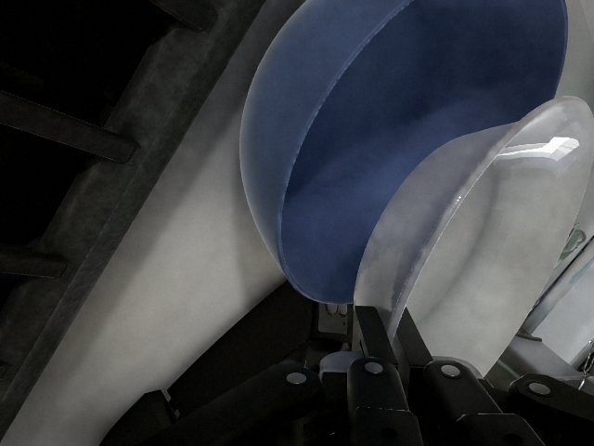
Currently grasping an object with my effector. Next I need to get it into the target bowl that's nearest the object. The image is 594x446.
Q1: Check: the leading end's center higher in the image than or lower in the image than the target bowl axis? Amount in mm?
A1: lower, 30.0 mm
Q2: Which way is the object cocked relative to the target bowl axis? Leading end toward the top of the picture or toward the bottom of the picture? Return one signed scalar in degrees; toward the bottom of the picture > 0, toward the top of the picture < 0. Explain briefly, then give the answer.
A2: Leading end at (424, 242)
30 mm back along its center line: (491, 277)
If it were straight, that would be at (482, 289)
The difference has a component of 14.5 px toward the top of the picture
At about 2.71 px/mm, that's 14.5 / 2.71 = 5.4 mm
Its back end leans asin(5.4 / 30) = 10° that way, so its leading end points toward the bottom of the picture
So: 10
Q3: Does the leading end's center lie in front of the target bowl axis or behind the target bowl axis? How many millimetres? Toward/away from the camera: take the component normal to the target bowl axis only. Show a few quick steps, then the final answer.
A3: Leading end at (424, 242), target bowl at (433, 159)
Gap along the axis ≈ 28.3 mm
Pushed straight in, it lands at (377, 204)
Its miss has a component of 16.8 px toward the viewer
Scale that way ≈ 1.13 px/mm
Offset = 16.8 / 1.13 = 14.9 mm
So: in front, 14.9 mm
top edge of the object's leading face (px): (478, 145)
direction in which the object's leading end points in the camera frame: [-0.68, -0.42, 0.60]
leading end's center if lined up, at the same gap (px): (482, 193)
